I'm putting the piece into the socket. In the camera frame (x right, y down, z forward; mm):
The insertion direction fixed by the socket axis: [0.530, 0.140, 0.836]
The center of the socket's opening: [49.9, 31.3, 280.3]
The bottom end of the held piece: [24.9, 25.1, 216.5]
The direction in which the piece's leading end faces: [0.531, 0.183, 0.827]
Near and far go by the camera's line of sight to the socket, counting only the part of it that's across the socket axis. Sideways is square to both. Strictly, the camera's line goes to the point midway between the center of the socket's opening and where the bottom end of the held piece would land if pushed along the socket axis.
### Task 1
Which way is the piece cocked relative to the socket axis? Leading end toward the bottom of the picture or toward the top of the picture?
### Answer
down
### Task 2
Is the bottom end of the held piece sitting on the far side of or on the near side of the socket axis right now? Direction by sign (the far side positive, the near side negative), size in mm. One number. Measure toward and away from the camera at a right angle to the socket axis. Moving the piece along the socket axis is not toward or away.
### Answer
-13.1
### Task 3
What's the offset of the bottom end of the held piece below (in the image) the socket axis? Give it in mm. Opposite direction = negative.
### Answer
2.7
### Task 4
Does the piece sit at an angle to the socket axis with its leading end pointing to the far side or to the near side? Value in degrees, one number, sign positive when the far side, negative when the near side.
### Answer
0
